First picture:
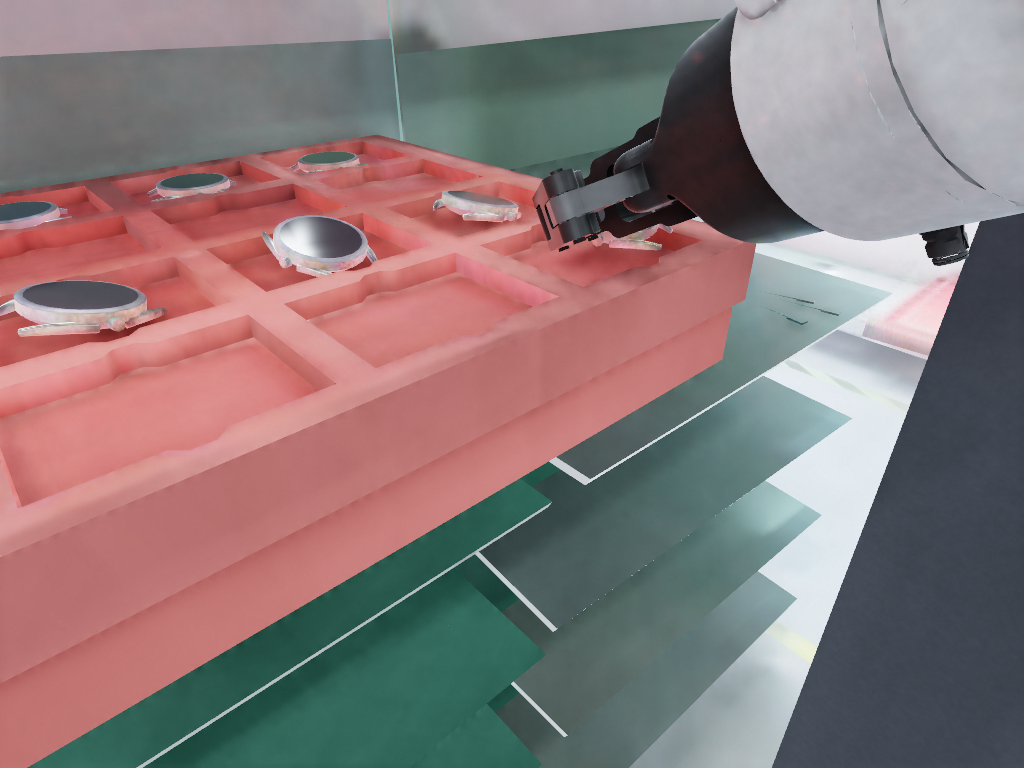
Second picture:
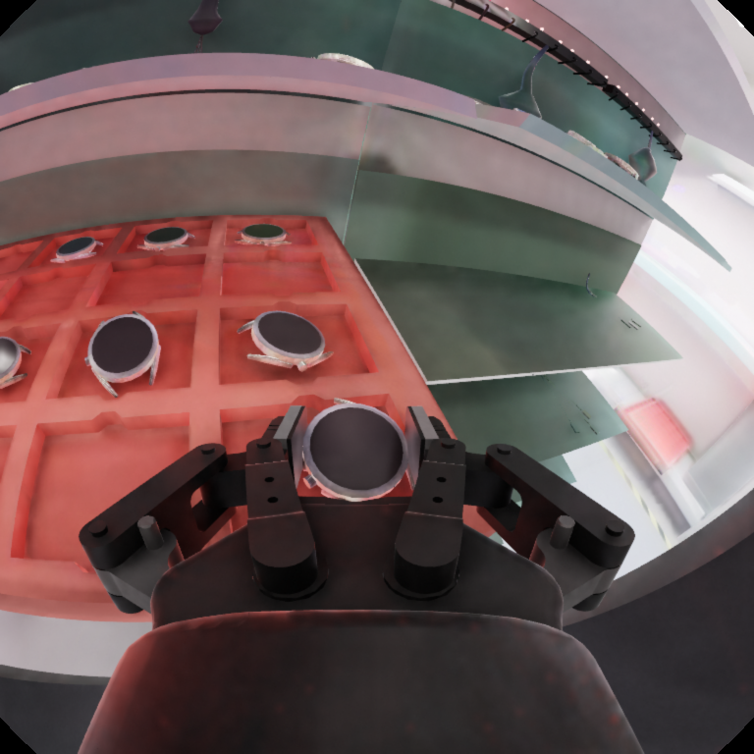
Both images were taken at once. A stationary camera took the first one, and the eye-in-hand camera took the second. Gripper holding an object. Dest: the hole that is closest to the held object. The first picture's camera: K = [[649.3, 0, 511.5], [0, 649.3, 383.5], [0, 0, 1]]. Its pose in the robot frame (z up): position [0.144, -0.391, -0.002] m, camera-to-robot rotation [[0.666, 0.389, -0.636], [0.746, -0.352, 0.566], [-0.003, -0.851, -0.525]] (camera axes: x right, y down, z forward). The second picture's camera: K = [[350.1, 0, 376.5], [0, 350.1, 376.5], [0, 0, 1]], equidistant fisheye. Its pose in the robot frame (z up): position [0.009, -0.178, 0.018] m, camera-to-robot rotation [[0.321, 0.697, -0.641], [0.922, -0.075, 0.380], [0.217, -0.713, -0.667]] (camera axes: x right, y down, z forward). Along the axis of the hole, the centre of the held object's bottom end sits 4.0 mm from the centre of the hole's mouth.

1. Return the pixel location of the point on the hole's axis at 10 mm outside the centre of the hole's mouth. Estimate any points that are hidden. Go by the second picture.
(326,448)
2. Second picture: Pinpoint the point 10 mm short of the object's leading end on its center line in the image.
(357,446)
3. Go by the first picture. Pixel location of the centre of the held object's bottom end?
(611,231)
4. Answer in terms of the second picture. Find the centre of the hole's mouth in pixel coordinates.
(324,461)
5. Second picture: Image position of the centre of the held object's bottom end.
(353,457)
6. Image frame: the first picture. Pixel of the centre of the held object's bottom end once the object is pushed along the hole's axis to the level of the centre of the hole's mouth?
(611,238)
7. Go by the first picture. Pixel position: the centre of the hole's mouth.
(591,242)
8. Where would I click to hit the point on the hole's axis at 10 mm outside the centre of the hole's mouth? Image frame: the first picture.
(592,223)
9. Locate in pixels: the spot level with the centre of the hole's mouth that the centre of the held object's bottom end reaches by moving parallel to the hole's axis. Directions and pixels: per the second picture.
(351,461)
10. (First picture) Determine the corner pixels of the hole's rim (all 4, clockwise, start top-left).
(473,243), (592,208), (710,242), (590,290)
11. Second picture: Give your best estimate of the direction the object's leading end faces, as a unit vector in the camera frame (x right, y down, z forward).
[-0.22, 0.63, 0.74]
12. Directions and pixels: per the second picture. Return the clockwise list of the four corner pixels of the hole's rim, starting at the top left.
(218,402), (386,387), (448,518), (235,564)
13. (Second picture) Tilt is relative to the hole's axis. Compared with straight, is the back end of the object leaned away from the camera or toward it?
Toward the camera
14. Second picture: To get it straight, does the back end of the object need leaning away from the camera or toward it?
Away from the camera
